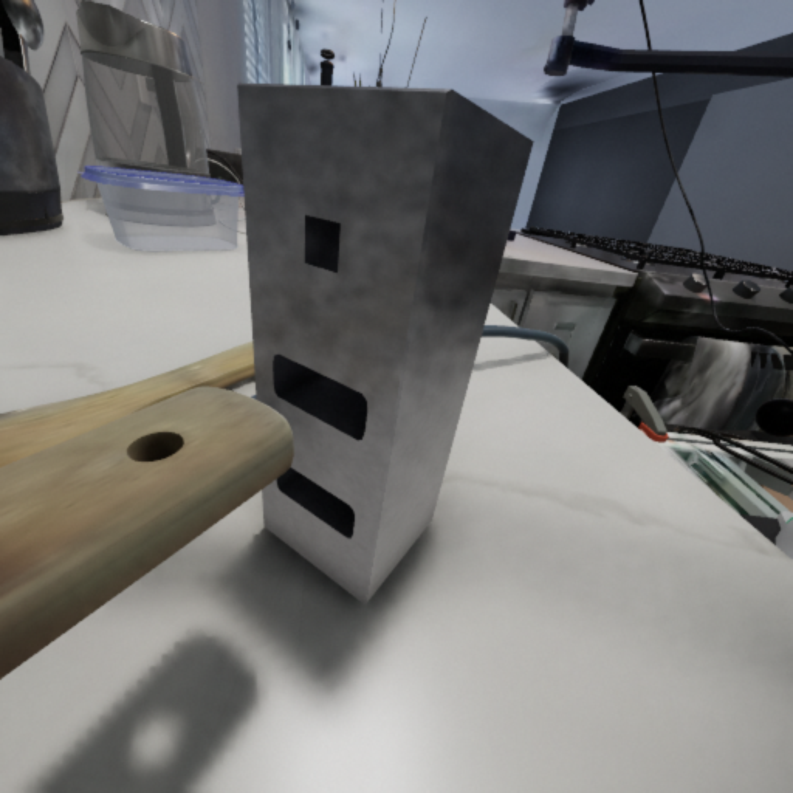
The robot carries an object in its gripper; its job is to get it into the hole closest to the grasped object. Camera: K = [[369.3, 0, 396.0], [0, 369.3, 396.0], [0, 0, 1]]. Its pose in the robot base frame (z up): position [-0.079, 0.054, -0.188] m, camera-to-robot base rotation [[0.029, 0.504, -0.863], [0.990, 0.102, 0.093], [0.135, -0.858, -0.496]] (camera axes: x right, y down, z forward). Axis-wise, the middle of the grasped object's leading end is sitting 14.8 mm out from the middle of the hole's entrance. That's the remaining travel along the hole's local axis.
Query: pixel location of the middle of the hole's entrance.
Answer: (316, 395)
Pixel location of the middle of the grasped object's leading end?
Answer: (259, 414)
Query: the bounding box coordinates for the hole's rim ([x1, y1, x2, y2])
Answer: [272, 350, 369, 443]
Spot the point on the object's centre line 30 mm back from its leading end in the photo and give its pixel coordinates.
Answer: (81, 511)
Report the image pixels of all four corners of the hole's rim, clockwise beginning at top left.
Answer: (272, 350), (369, 396), (363, 443), (273, 394)
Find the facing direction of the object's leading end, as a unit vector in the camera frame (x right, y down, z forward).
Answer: [0.49, -0.39, 0.78]
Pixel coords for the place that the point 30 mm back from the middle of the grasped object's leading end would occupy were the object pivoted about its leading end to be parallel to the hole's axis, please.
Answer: (72, 502)
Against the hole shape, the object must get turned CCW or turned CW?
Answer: CW
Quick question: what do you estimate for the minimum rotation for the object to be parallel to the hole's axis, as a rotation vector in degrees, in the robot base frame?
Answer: [0, 0, -4]
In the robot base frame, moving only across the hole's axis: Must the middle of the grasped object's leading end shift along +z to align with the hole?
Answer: no
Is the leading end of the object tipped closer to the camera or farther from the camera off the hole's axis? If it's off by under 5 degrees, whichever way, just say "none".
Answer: none
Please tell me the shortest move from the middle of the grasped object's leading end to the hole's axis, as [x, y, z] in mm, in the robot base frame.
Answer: [0.5, 0.7, -1.3]
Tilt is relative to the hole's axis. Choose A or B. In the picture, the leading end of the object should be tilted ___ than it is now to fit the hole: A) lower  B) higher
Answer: A
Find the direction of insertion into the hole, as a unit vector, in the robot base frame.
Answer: [-0.82, 0.58, 0.00]
